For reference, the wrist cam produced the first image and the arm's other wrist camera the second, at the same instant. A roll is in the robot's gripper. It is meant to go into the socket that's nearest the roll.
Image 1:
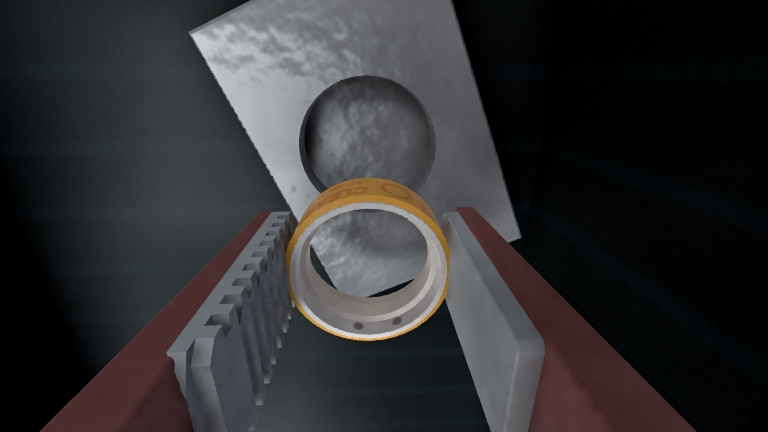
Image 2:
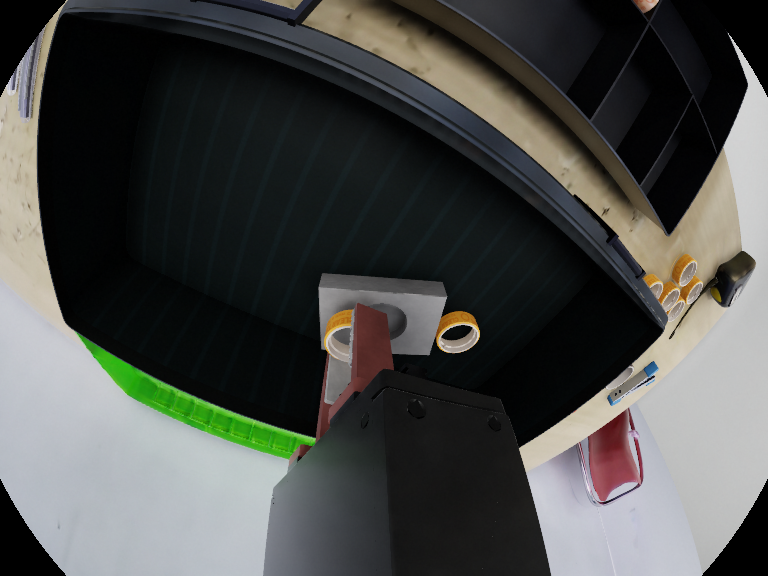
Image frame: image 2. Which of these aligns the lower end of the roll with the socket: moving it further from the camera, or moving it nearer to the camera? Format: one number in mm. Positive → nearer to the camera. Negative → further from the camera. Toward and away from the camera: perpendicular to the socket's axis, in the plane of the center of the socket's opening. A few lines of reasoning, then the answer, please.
Leading end at [353, 329], socket at [381, 323]
Gap along the axis ≈ 16.0 mm
Pushed straight in, it lands at [354, 313]
Its miss has a component of 9.9 px nearer to the camera
Scale that way ≈ 1.1 px/mm
Offset = 9.9 / 1.1 = 9.0 mm
=> -9.0
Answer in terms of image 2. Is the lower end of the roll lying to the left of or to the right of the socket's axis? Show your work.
Leading end at [353, 329], socket at [381, 323]
Gap along the axis ≈ 16.0 mm
Pushed straight in, it lands at [354, 313]
Its miss has a component of 26.6 px to the left
Scale that way ≈ 1.48 px/mm
Offset = 26.6 / 1.48 = 18.0 mm
=> Left
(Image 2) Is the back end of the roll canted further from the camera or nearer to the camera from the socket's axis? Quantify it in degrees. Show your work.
If it were straight, the roll would be seen about 44° from end-on
It's seen about 44° from end-on
Its back end leans 44 - 44 = 0°
=> 0°
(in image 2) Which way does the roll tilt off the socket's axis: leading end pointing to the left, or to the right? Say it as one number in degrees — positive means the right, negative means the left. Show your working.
Leading end at [353, 329]
10 mm back along its center line: [353, 341]
If it were straight, that would be at [352, 341]
The difference has a component of 0.1 px to the right
At about 1.66 px/mm, that's 0.1 / 1.66 = 0.1 mm
Its back end leans asin(0.1 / 10) = 1° that way, so its leading end points to the left
=> -1
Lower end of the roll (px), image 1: [369, 246]
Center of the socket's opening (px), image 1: [368, 149]
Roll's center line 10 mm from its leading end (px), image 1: [369, 267]
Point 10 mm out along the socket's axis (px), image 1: [368, 157]
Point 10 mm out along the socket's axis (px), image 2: [381, 333]
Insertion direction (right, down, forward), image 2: [-0.03, -0.59, 0.81]
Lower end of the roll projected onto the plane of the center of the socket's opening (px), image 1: [368, 219]
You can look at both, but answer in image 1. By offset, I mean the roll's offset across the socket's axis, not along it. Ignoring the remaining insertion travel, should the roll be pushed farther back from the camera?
No.
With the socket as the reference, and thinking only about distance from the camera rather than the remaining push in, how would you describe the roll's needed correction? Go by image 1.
Closer to the camera
